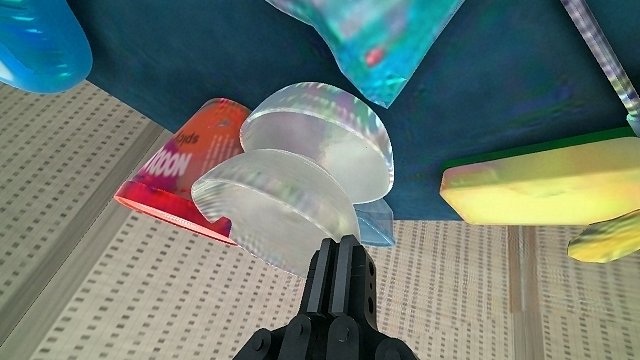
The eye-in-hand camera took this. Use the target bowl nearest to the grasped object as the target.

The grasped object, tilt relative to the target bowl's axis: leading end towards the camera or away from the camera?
away
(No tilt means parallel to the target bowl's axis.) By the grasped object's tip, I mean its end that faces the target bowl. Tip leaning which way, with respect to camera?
Away from the camera.
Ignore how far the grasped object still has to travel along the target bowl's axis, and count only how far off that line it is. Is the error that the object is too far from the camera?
Yes
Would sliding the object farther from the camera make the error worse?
Yes
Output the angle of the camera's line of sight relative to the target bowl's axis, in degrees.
63°
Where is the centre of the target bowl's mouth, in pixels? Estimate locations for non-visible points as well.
(313, 168)
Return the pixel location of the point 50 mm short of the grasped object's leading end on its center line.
(274, 232)
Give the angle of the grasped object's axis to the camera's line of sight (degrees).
56°
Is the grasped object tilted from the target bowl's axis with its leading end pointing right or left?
right
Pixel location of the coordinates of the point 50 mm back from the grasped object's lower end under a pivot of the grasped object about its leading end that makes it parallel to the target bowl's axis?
(283, 240)
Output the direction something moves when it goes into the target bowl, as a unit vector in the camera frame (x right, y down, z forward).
[0.31, -0.86, 0.41]
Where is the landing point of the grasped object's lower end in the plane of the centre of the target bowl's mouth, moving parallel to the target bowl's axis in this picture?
(309, 172)
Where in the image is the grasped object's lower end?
(306, 180)
